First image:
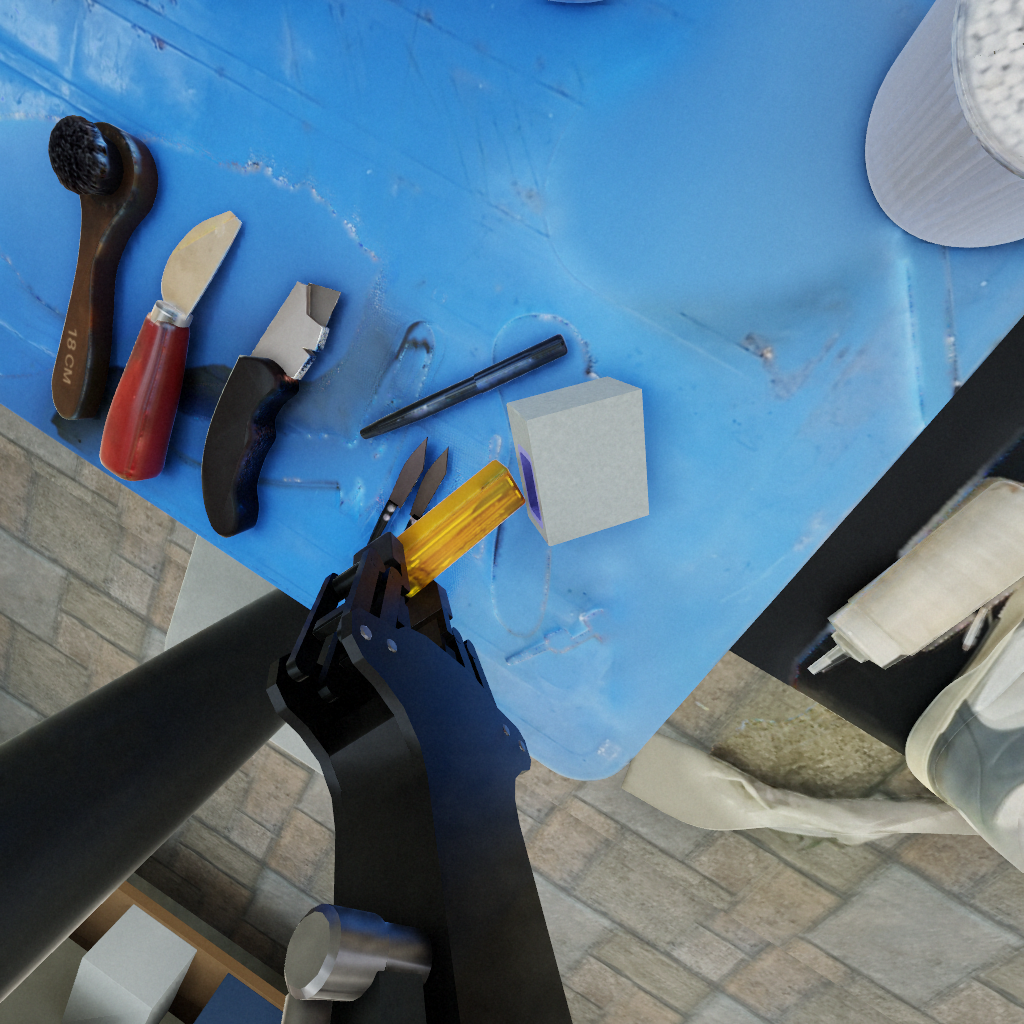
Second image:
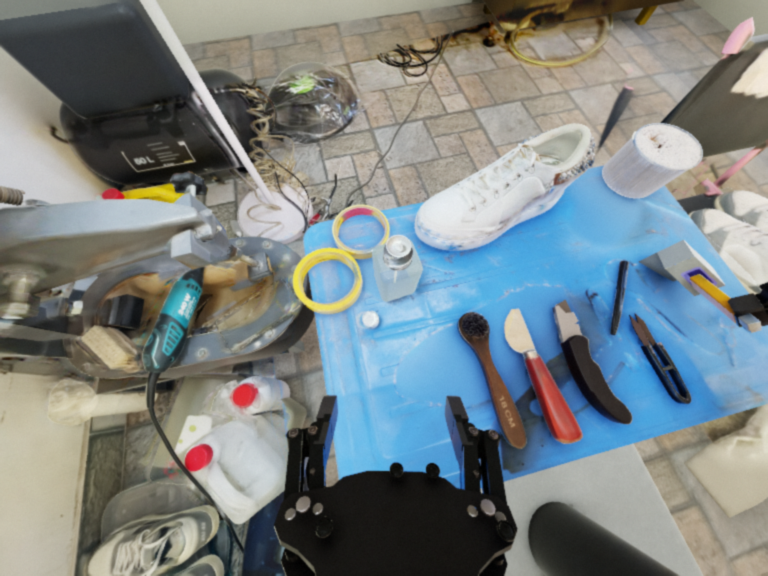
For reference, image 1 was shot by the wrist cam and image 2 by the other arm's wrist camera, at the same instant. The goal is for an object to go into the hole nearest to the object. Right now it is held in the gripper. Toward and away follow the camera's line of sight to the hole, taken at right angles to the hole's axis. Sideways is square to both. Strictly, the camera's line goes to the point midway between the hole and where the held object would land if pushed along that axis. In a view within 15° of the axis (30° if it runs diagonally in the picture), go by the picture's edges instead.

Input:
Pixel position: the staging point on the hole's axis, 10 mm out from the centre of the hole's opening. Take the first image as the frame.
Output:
(508, 493)
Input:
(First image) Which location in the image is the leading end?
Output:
(512, 480)
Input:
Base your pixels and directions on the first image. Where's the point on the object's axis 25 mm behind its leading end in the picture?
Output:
(466, 517)
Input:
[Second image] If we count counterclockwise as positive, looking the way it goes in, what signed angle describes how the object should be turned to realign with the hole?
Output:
13°
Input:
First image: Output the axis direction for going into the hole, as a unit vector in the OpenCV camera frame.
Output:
[0.95, -0.29, 0.16]
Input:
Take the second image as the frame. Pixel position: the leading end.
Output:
(695, 280)
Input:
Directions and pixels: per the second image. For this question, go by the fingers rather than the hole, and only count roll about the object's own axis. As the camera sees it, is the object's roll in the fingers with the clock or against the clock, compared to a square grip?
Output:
with the clock
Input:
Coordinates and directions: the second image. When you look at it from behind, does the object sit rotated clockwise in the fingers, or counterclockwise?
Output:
clockwise
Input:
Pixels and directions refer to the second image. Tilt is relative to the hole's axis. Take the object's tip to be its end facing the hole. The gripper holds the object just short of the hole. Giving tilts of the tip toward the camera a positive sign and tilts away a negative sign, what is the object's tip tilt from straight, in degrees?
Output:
+18°
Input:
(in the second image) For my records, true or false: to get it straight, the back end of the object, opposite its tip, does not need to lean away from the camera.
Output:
True
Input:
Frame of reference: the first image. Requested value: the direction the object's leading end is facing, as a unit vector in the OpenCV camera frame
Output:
[0.76, -0.63, 0.14]
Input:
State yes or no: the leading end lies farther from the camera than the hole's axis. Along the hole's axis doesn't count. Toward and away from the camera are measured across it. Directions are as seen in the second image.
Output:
no
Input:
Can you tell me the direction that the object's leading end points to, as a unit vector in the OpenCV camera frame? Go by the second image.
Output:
[0.10, -0.66, 0.74]
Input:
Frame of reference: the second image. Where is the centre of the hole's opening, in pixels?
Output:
(698, 279)
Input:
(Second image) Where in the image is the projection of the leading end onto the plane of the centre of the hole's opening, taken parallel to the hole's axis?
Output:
(694, 277)
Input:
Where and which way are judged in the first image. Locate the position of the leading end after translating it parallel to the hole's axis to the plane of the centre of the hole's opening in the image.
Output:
(527, 475)
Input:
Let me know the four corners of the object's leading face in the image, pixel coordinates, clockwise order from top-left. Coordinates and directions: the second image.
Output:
(688, 277), (699, 273), (703, 283), (692, 287)
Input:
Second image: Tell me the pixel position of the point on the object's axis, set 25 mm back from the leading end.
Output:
(711, 293)
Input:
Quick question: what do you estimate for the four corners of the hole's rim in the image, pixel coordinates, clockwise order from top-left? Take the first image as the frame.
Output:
(519, 450), (530, 462), (541, 522), (530, 508)
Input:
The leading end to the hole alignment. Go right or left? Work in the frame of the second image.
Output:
right
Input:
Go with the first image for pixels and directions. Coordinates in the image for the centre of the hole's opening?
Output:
(530, 486)
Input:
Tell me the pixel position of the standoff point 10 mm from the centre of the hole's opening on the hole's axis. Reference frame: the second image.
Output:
(701, 283)
